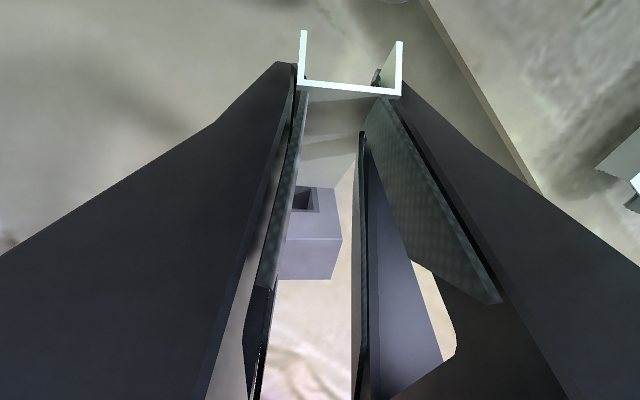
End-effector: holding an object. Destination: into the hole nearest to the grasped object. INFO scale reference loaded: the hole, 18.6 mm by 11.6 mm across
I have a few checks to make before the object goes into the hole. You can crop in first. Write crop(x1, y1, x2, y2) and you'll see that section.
crop(70, 0, 400, 330)
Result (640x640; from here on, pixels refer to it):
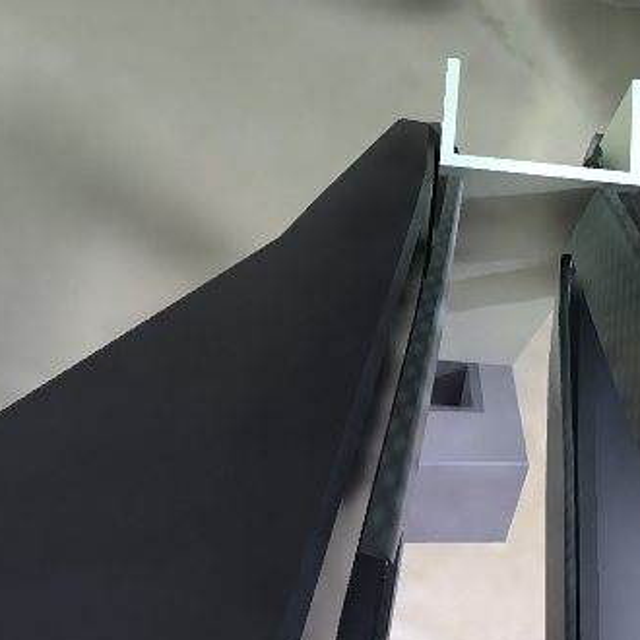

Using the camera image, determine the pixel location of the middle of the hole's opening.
(423, 383)

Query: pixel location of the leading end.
(468, 336)

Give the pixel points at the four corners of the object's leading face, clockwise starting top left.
(424, 307), (515, 315), (512, 365), (420, 358)

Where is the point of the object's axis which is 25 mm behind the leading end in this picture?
(482, 297)

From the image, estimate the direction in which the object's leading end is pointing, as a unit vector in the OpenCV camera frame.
[-0.10, 0.16, 0.98]

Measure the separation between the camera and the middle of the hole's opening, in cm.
15.2 cm

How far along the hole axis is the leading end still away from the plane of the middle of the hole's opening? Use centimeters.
1.92 cm

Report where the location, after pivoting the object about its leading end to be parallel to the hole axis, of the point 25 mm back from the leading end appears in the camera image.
(490, 217)

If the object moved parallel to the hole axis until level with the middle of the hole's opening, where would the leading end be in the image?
(455, 408)

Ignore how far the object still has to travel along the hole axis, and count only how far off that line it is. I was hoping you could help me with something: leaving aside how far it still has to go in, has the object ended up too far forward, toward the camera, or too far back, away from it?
forward

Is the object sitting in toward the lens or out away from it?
in

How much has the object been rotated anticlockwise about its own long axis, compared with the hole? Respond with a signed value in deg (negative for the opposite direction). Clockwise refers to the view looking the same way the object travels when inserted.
-5

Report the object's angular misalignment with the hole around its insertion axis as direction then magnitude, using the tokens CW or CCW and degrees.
CW 5

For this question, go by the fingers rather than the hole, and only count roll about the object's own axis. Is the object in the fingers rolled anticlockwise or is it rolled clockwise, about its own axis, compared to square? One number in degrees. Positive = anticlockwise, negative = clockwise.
+2

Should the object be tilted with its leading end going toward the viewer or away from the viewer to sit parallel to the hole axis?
Toward
